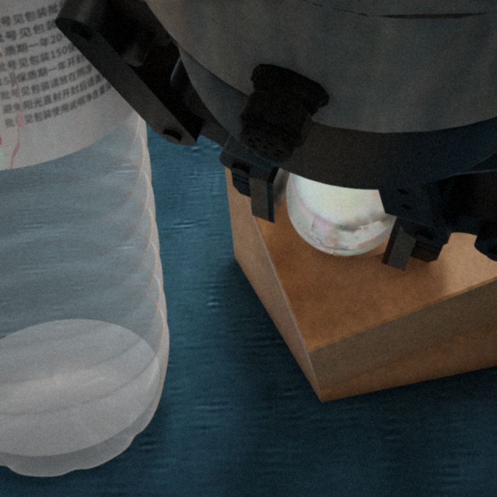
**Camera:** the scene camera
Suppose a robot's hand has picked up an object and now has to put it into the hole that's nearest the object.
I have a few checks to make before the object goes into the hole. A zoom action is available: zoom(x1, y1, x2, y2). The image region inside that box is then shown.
zoom(210, 80, 480, 350)
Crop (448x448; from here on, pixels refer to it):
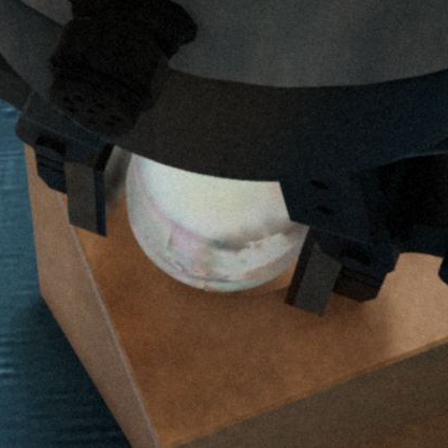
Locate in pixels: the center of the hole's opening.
(241, 194)
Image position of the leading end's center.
(219, 204)
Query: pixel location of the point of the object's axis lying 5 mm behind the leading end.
(222, 192)
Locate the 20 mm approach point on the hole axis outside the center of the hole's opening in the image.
(231, 141)
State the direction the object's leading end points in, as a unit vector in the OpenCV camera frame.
[-0.04, 0.39, 0.92]
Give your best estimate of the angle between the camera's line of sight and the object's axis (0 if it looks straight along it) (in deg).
25 deg
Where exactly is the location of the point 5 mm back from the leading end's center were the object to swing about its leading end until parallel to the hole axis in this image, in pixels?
(216, 191)
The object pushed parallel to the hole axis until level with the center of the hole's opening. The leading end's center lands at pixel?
(226, 239)
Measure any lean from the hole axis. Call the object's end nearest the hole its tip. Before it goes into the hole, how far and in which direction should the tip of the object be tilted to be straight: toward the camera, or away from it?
3° toward the camera
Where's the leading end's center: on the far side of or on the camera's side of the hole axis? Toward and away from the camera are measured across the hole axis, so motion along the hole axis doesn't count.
Camera's side
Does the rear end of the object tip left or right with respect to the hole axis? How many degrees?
Right, 11 deg
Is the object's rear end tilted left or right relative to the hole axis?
Right
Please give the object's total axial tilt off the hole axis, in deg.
11 deg
